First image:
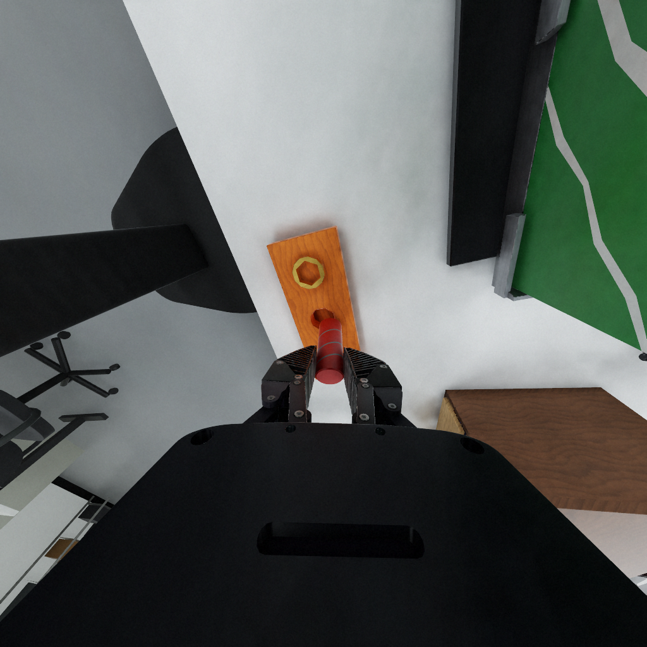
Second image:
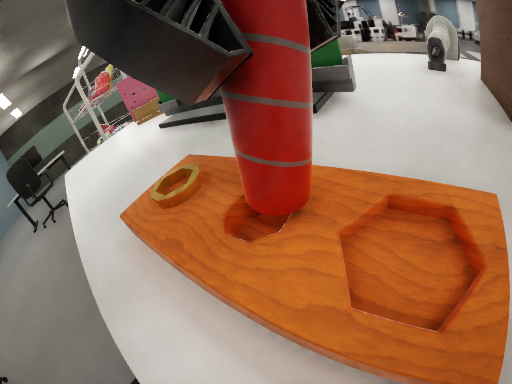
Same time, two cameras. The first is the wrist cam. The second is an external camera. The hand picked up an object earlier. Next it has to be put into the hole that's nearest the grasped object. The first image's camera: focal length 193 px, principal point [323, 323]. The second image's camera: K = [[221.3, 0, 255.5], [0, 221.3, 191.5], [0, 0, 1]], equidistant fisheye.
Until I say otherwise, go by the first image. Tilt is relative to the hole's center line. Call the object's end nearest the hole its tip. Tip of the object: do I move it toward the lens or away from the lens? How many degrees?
Away from the lens, 10°
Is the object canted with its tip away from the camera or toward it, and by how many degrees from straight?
Tip toward the camera, 10°
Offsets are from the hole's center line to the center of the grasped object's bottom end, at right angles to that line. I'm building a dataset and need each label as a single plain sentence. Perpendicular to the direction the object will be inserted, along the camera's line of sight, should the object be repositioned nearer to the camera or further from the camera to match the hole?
It should be repositioned nearer to the camera.
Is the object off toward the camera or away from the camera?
away from the camera
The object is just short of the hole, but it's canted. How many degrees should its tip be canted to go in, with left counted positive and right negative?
-5°
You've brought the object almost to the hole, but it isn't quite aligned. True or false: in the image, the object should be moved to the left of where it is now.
True
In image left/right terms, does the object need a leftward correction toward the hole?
Yes
